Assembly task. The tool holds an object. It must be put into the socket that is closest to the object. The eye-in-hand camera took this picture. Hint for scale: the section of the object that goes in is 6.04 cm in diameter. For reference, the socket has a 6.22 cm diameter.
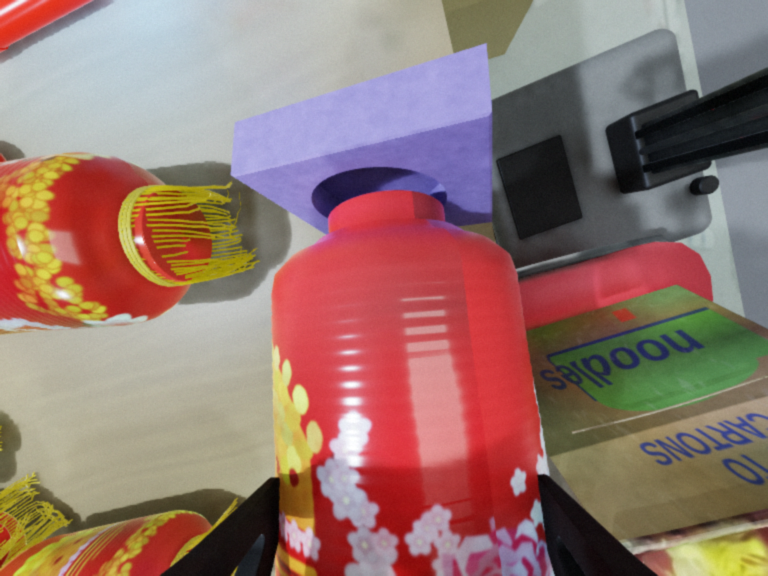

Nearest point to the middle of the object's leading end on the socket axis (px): [379, 210]
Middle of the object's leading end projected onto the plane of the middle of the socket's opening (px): [386, 211]
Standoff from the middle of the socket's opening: 0.30 cm

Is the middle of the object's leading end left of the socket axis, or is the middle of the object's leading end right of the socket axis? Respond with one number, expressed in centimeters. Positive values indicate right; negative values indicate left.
+0.30

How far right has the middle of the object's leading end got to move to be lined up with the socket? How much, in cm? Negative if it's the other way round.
-0.30
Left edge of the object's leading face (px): [328, 221]
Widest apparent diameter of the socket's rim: 136 px
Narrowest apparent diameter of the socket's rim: 62 px

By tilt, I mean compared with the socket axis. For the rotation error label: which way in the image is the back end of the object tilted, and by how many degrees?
Right, 4°

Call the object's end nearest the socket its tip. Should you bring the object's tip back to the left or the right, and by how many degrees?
The right, 4°

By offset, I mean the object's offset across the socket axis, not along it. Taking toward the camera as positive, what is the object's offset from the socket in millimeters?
-7.8 mm

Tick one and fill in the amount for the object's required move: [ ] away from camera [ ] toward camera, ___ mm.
Toward camera, 7.8 mm
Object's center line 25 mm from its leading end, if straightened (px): [387, 266]
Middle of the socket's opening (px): [379, 204]
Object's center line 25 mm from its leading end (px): [390, 266]
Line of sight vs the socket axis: 65 degrees
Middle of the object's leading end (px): [386, 217]
